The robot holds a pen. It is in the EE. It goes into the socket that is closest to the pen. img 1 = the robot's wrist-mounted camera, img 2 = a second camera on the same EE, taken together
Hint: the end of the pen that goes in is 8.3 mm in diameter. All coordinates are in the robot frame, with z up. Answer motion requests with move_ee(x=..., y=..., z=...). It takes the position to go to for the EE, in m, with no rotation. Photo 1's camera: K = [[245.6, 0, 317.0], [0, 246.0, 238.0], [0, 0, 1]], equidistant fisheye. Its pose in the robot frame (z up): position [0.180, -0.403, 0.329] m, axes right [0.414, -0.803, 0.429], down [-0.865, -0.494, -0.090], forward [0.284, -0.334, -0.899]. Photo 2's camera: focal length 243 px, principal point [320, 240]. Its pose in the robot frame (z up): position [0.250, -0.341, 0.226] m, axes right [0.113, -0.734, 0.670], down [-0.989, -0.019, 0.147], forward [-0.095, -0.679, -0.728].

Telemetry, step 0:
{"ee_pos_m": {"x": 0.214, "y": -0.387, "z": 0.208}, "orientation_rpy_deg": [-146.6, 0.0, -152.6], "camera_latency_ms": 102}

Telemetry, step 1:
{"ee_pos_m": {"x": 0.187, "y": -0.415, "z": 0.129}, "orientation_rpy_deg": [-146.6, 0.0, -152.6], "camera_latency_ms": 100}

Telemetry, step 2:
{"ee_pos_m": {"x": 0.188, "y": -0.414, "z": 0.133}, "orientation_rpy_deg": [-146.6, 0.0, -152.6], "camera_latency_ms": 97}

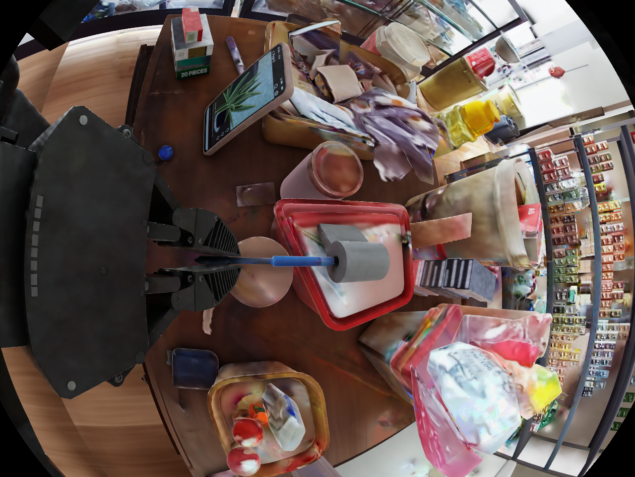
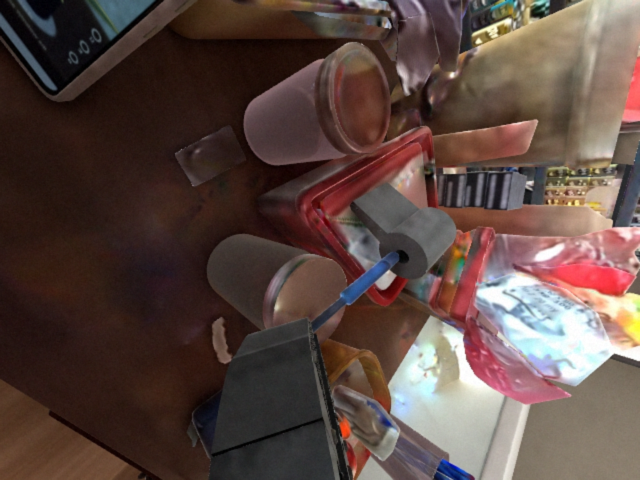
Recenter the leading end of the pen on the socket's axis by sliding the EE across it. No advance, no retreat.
move_ee(x=0.188, y=-0.414, z=0.137)

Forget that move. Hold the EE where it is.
move_ee(x=0.188, y=-0.414, z=0.133)
